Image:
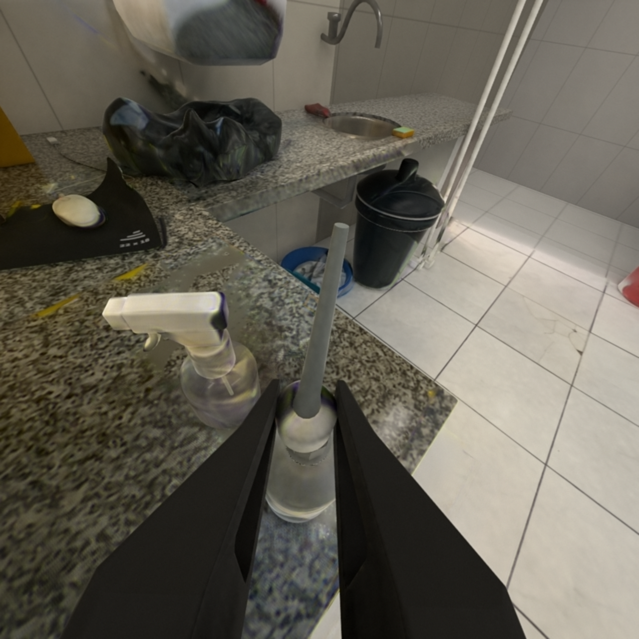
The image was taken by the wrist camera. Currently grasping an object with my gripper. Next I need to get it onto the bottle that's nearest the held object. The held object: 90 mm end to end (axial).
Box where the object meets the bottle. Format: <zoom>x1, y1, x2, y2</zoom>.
<zoom>210, 290, 390, 470</zoom>
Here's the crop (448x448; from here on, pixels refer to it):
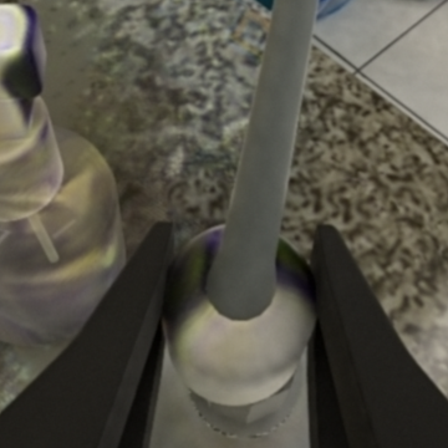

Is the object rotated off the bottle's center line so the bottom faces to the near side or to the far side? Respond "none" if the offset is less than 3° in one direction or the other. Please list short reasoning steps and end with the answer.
Bottom at [236, 329]
50 mm back along its center line: [250, 211]
If it were straight, that would be at [261, 186]
The difference has a component of 25.9 px to the near side
At about 7.21 px/mm, that's 25.9 / 7.21 = 3.6 mm
Its back end leans asin(3.6 / 50) = 4° that way, so its bottom points to the far side
So: far side

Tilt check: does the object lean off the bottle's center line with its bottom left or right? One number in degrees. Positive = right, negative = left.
1

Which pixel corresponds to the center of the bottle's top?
[251, 347]

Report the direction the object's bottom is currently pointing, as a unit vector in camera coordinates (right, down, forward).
[-0.08, 0.59, 0.80]

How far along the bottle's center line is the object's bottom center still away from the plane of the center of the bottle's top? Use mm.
9.7 mm

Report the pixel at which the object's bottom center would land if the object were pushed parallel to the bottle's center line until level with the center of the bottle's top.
[233, 347]
